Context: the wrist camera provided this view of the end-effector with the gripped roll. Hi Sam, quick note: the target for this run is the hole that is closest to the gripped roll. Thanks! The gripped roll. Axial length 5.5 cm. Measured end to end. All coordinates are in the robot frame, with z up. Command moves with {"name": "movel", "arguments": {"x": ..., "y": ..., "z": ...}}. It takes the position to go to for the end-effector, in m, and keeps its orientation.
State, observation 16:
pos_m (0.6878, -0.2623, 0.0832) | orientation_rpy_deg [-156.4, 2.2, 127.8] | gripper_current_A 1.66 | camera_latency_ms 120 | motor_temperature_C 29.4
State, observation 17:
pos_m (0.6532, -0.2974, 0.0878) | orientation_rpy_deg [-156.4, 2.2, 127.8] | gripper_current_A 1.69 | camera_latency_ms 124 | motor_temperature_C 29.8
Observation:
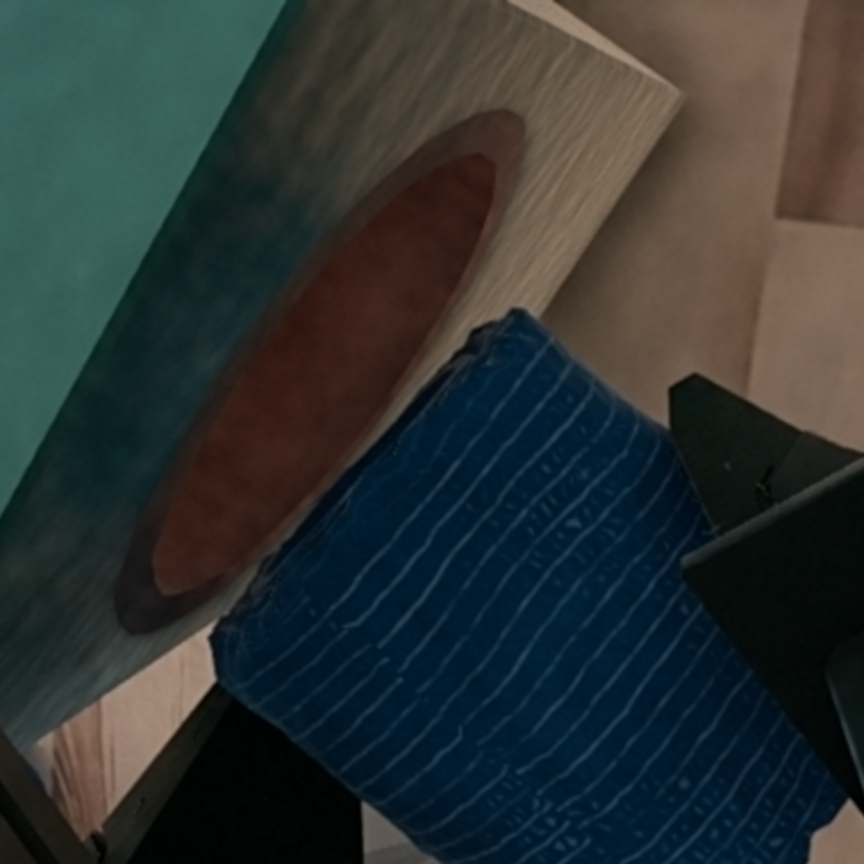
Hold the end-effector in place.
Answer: {"name": "movel", "arguments": {"x": 0.6532, "y": -0.2974, "z": 0.0878}}

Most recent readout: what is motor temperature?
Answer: 29.8 C

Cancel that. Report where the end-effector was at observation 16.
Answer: (0.6878, -0.2623, 0.0832)
